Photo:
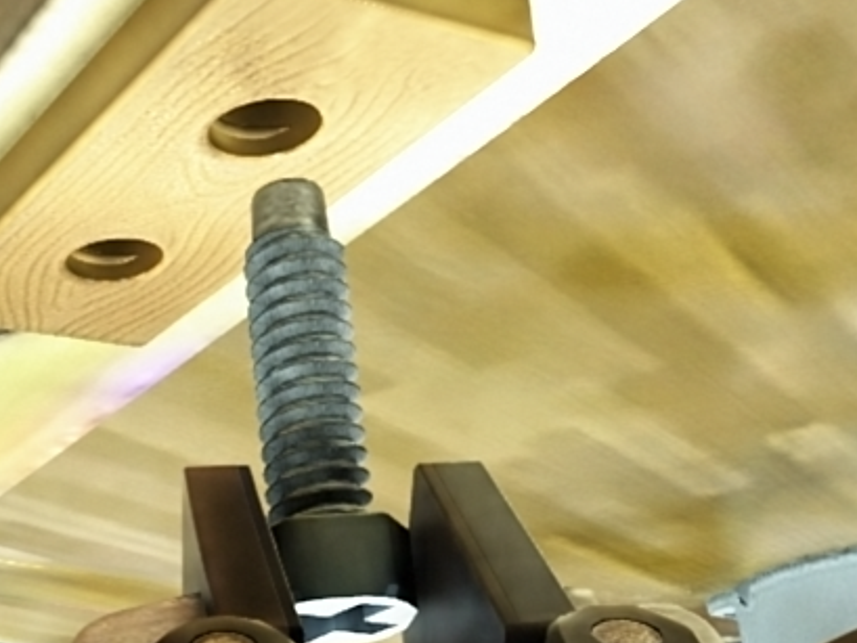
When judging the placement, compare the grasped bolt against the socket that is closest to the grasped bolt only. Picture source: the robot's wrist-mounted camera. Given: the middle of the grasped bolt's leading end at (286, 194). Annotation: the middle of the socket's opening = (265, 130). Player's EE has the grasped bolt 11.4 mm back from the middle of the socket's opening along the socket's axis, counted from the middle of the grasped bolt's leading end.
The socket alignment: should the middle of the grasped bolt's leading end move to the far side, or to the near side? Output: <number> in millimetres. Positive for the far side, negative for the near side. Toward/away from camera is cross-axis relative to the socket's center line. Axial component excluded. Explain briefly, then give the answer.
Leading end at (286, 194), socket at (265, 130)
Gap along the axis ≈ 11.4 mm
Pushed straight in, it lands at (276, 104)
Its miss has a component of 24.3 px to the near side
Scale that way ≈ 4.38 px/mm
Offset = 24.3 / 4.38 = 5.5 mm
Final answer: 5.5
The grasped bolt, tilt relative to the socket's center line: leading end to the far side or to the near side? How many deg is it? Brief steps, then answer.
If it were straight, the grasped bolt would be seen about 63° from end-on
It's seen about 60° from end-on
Its back end leans 63 - 60 = 3° to the near side, so its leading end points to the far side
Final answer: 3° to the far side
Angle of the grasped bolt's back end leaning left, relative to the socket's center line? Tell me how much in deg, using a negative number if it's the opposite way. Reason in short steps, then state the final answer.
Leading end at (286, 194)
50 mm back along its center line: (331, 616)
If it were straight, that would be at (335, 622)
The difference has a component of 3.9 px left
At about 9.6 px/mm, that's 3.9 / 9.6 = 0.4 mm
Its back end leans asin(0.4 / 50) = 0° that way
Final answer: 0
